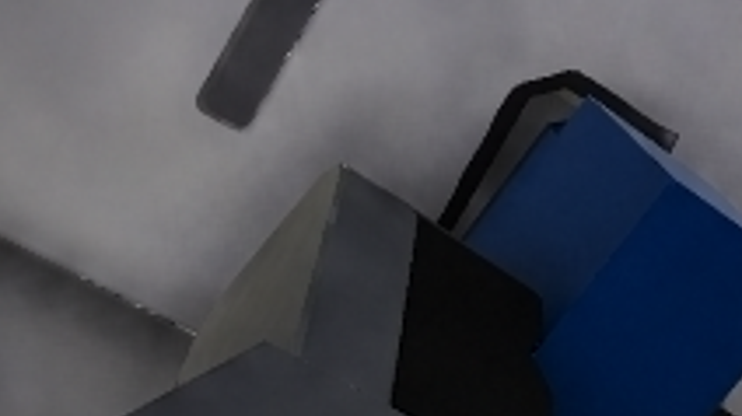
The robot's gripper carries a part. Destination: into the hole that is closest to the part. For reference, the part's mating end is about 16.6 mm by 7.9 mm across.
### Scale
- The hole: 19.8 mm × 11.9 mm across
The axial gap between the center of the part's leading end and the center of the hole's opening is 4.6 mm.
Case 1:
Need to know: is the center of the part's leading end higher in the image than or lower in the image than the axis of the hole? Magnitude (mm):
higher, 0.2 mm
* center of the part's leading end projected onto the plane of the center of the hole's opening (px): (530, 203)

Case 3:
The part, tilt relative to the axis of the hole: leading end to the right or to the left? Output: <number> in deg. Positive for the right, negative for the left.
-2.9

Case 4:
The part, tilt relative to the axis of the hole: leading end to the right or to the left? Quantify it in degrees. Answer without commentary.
left, 2.9°
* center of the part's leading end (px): (538, 209)
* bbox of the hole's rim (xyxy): [445, 90, 651, 328]
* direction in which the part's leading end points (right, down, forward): [-0.20, -0.37, 0.91]

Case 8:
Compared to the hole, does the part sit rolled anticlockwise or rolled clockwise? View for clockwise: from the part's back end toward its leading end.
clockwise

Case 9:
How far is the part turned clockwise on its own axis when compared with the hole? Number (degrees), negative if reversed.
4.3

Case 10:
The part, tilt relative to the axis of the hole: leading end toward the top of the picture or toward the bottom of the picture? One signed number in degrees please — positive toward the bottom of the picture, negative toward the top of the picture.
-14.0

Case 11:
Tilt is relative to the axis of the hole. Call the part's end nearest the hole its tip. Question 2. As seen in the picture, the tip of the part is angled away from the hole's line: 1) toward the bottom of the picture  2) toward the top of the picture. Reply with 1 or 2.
2
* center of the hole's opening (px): (544, 205)
